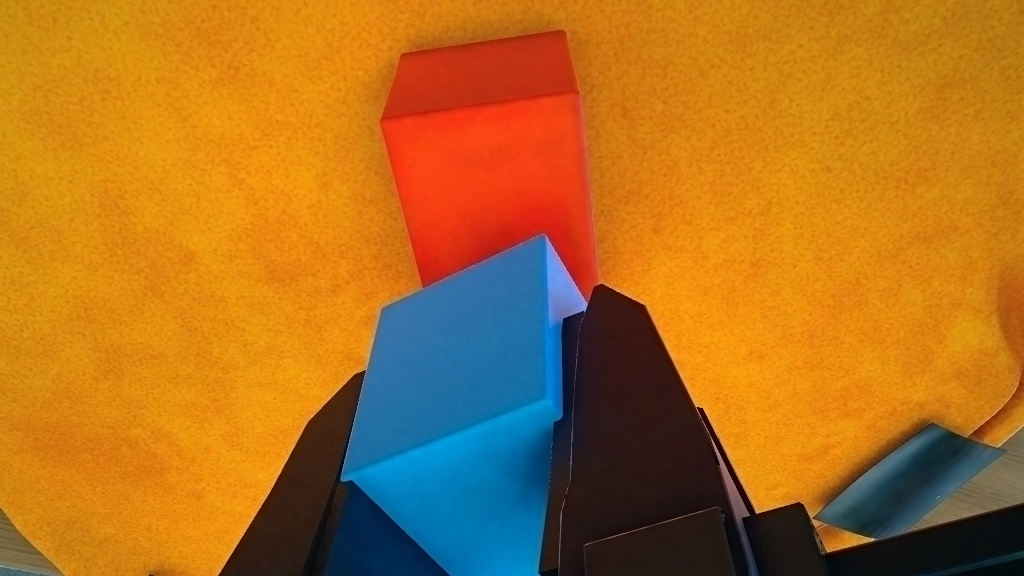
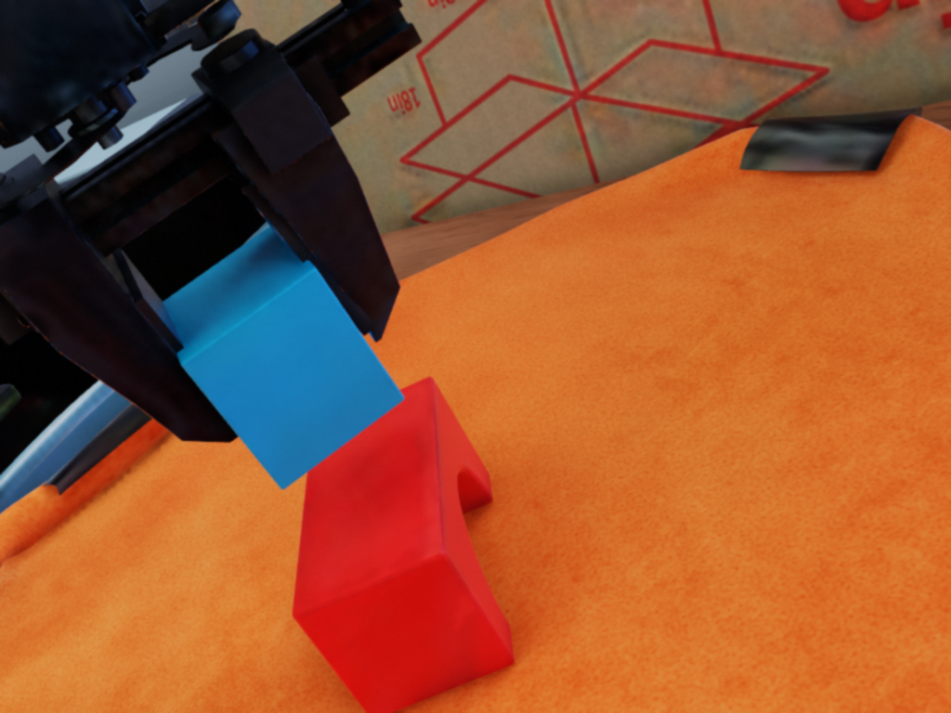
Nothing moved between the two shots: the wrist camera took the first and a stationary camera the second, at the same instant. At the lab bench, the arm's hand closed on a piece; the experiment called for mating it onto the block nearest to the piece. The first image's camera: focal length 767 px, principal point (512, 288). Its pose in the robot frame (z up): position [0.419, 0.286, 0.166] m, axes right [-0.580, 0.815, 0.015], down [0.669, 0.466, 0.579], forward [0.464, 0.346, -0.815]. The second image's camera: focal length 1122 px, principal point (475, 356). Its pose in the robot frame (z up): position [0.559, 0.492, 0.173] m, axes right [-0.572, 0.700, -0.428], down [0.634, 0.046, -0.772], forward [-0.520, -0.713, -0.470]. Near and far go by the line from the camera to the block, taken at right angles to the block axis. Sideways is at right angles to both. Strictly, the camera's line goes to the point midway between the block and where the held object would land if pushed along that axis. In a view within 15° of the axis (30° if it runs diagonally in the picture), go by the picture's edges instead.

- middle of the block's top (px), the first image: (508, 274)
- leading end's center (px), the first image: (509, 344)
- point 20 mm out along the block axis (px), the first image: (509, 355)
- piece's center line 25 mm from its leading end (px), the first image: (505, 487)
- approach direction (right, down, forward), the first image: [-0.02, -0.58, 0.82]
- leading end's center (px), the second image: (322, 411)
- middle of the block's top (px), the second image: (368, 481)
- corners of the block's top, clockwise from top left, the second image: (310, 428), (431, 373), (443, 551), (289, 615)
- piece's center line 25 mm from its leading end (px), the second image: (245, 307)
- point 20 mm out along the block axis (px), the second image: (316, 402)
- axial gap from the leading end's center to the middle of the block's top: 17.7 mm
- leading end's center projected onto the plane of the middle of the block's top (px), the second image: (368, 481)
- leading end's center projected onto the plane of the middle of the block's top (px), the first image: (508, 274)
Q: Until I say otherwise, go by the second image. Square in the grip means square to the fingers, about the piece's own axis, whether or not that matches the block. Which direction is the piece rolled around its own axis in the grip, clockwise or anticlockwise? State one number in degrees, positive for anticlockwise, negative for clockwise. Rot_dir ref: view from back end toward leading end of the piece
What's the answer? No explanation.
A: 0
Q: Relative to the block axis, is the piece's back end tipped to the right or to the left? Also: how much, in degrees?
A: left, 3 degrees
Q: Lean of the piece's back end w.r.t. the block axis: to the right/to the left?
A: left
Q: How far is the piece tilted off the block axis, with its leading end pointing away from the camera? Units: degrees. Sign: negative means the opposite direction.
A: 1
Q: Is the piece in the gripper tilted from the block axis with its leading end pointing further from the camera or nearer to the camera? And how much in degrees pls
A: further, 1 degree
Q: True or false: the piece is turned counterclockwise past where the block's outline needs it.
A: True
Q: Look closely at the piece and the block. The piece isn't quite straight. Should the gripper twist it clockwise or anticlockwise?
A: clockwise
